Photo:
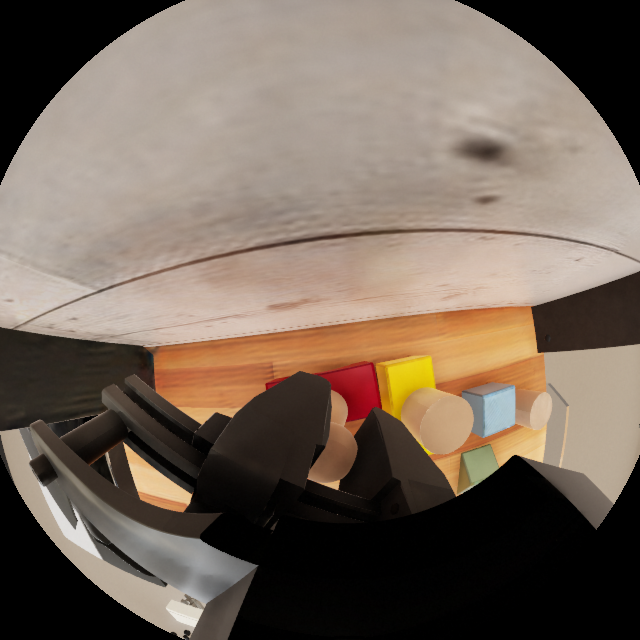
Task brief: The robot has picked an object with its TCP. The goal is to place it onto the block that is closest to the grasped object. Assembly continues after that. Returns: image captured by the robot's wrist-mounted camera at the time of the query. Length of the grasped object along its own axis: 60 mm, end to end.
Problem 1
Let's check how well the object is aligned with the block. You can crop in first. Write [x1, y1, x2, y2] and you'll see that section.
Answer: [230, 300, 480, 550]
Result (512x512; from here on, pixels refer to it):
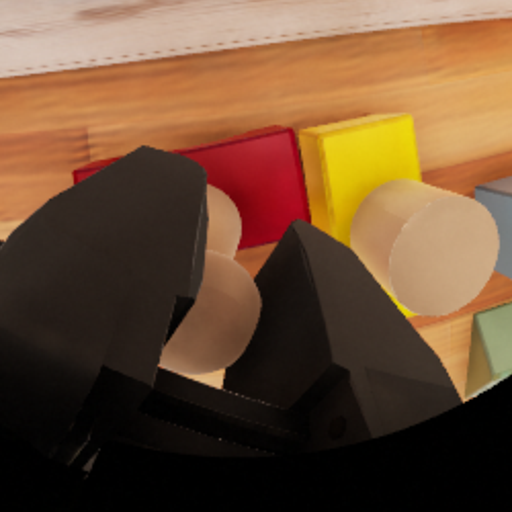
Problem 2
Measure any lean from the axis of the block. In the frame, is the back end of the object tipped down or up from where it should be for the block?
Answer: down
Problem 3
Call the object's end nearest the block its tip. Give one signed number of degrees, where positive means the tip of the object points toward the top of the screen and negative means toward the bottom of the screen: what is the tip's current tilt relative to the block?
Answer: 2
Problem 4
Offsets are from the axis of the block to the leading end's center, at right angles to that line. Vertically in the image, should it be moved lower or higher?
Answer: Higher
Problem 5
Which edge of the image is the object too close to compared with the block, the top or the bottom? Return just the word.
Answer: bottom
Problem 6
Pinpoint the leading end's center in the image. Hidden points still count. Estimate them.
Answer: (192, 228)
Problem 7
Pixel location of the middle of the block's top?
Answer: (192, 206)
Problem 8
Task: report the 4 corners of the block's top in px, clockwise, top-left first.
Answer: (70, 170), (294, 126), (314, 234), (94, 276)
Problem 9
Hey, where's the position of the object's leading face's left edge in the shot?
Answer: (144, 228)
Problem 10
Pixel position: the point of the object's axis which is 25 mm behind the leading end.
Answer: (193, 260)
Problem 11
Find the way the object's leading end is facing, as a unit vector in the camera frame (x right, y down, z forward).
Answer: [0.01, 0.12, 0.99]
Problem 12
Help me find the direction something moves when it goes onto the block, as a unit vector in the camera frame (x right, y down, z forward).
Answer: [0.04, 0.14, 0.99]
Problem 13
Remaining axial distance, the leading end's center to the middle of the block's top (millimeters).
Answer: Can't tell exactly when looking along the axis: roughly 2 to 16 mm. A side view would help.
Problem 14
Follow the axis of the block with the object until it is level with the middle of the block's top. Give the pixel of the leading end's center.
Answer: (193, 223)
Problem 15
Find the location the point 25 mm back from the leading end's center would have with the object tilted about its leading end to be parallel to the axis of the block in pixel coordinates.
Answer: (189, 257)
